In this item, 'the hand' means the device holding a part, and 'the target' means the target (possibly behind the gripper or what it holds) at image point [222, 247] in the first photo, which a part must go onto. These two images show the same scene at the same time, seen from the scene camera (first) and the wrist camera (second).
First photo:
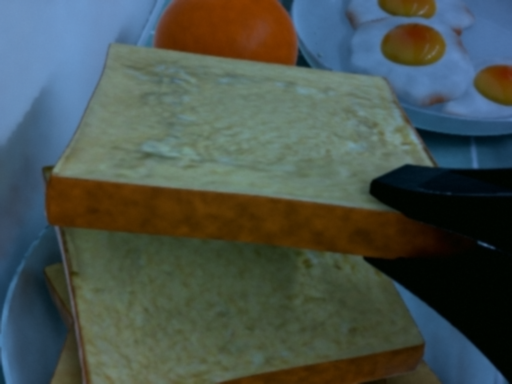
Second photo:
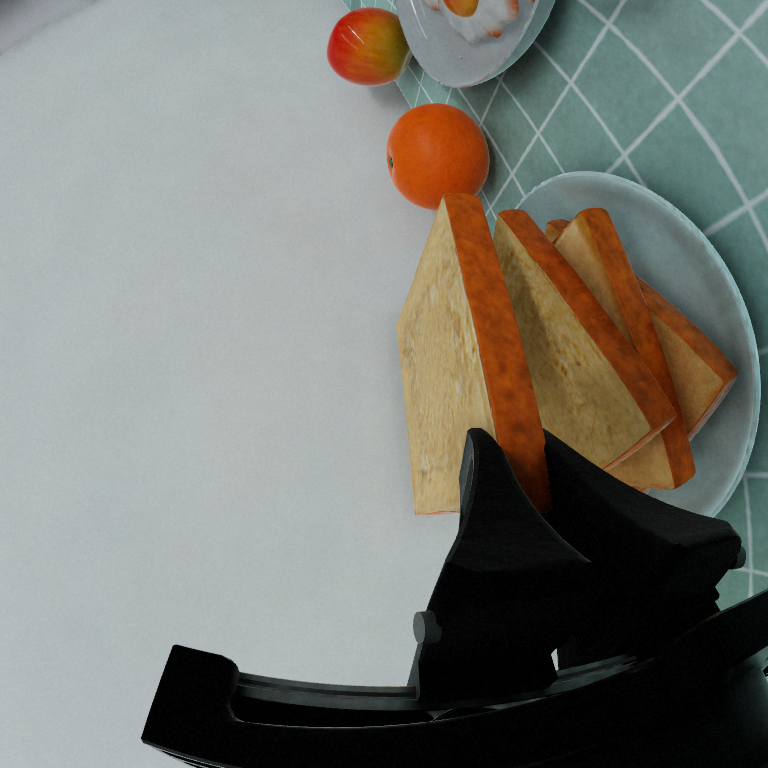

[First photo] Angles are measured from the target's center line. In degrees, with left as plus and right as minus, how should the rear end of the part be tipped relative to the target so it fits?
+3°
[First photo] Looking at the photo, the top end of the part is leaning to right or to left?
right
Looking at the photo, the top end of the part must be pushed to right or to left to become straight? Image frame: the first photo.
left
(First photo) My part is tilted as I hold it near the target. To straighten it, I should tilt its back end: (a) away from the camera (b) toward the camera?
b
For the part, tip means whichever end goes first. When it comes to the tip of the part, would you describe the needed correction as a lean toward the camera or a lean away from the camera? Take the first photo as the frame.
Away
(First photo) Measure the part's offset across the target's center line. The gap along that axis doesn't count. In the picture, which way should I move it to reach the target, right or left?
left
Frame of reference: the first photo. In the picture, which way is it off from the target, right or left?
right
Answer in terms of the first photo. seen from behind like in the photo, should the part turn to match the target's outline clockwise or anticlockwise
anticlockwise
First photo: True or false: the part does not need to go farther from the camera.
True
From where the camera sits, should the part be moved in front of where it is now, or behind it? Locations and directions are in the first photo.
in front
